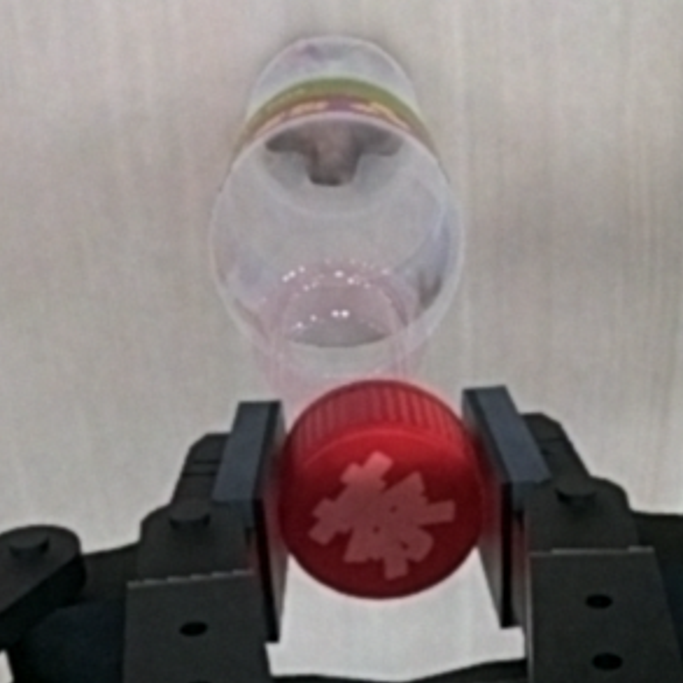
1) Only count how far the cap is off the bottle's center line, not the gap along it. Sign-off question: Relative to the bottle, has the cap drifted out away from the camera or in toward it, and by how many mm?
Out away from the camera, 0.8 mm
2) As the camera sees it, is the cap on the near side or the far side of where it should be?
the far side
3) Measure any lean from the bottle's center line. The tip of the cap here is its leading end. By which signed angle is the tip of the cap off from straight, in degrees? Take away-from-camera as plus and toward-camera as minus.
+7°
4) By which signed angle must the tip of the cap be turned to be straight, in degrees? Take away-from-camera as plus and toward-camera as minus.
-7°
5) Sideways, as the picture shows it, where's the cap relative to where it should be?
Too far right
